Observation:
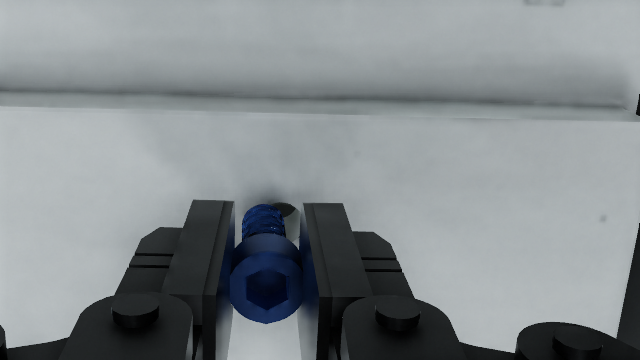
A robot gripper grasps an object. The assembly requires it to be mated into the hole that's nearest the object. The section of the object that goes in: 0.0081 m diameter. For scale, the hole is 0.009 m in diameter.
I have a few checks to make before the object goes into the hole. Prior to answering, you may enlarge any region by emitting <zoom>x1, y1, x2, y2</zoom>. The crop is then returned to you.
<zoom>180, 150, 330, 300</zoom>
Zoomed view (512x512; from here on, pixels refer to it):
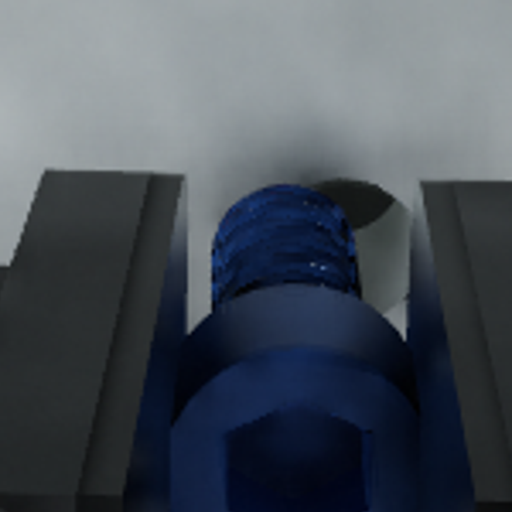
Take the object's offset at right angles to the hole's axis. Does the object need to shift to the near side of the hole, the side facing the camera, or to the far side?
far
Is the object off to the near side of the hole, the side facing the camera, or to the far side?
near
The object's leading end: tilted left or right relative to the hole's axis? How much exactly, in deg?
left, 0.4 degrees
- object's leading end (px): [283, 247]
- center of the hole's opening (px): [343, 253]
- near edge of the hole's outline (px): [337, 181]
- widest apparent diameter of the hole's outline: 155 px
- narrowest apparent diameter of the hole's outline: 143 px
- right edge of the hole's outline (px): [420, 247]
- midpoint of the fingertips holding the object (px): [296, 418]
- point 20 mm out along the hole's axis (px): [358, 403]
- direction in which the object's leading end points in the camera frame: [-0.10, -0.32, 0.94]
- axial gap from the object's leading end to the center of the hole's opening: 2 mm
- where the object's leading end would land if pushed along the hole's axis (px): [283, 232]
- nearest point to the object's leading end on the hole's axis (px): [344, 269]
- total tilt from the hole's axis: 0.6 degrees
